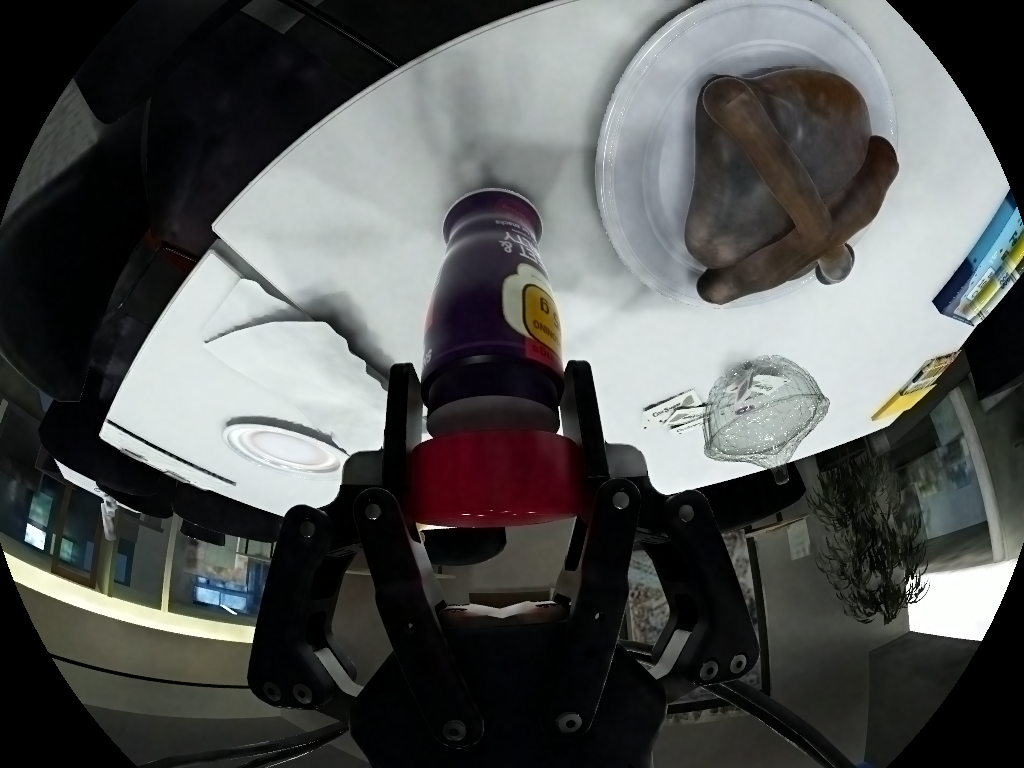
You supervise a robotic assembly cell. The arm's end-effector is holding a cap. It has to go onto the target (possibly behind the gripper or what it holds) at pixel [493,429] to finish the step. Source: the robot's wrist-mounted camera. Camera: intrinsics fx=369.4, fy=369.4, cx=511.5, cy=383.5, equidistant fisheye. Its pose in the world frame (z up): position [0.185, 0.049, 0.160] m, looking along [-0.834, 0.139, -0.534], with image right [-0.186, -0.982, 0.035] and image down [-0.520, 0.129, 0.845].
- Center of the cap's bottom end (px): x=494, y=454
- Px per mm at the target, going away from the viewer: 1.4
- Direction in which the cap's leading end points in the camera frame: [-0.06, -0.91, 0.42]
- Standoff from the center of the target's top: 8.2 mm
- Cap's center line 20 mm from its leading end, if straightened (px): x=495, y=518
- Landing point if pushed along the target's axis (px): x=494, y=430
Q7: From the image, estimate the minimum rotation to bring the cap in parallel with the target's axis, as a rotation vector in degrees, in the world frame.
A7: [0, 8, 0]
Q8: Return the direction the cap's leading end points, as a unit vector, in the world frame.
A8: [0.13, 0.00, -0.99]
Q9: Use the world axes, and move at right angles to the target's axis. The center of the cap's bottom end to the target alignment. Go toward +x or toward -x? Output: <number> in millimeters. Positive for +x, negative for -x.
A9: 0.6
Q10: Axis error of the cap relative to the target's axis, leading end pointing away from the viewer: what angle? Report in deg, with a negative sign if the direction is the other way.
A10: -7
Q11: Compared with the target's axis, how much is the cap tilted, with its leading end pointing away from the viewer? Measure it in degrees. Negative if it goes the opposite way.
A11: -7
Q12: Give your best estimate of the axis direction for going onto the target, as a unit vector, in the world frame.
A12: [0.00, 0.00, -1.00]
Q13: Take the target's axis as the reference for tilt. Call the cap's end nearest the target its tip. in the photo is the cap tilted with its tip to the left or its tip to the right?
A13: left
